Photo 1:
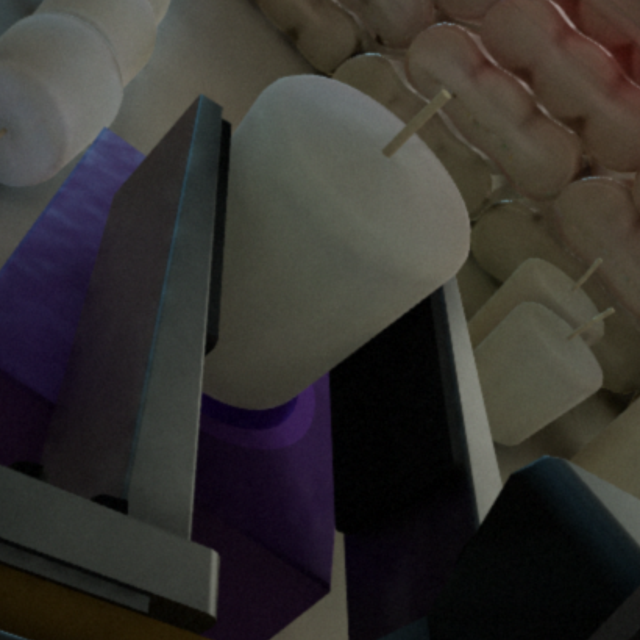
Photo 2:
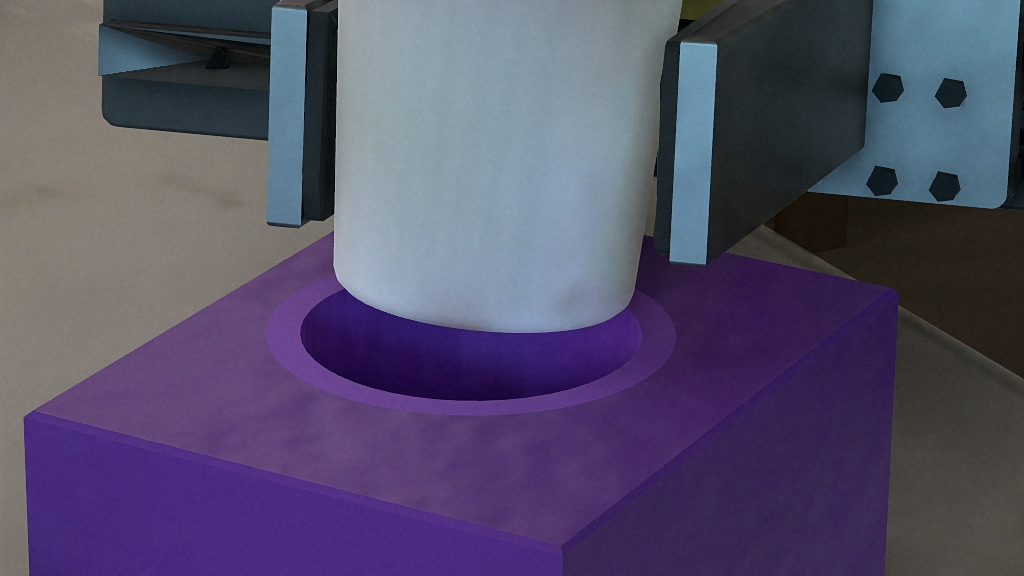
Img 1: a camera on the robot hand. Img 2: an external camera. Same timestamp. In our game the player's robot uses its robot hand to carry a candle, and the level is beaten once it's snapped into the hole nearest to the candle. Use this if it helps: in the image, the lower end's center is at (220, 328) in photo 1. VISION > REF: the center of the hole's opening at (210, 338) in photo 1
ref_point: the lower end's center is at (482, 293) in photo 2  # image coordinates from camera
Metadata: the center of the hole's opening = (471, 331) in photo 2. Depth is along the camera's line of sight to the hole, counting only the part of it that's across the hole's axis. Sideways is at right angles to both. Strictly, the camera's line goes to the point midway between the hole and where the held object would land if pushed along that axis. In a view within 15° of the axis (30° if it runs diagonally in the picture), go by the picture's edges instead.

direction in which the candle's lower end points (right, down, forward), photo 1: [-0.53, 0.58, 0.62]
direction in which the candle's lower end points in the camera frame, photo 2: [-0.09, 0.96, 0.27]
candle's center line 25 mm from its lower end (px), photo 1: (306, 238)
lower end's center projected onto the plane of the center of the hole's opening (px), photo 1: (206, 343)
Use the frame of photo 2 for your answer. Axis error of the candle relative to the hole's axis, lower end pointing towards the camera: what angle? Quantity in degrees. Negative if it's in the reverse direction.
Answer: 6.4
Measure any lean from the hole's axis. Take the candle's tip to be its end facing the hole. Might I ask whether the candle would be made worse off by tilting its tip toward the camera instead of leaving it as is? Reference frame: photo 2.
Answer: Yes
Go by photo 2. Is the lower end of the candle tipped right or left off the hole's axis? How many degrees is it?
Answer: 4.6° left
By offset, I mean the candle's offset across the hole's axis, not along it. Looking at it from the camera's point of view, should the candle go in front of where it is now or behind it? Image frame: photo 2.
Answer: front
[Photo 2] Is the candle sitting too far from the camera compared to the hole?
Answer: Yes
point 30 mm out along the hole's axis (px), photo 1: (316, 220)
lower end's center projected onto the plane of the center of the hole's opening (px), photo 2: (481, 326)
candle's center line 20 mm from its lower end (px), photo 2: (498, 123)
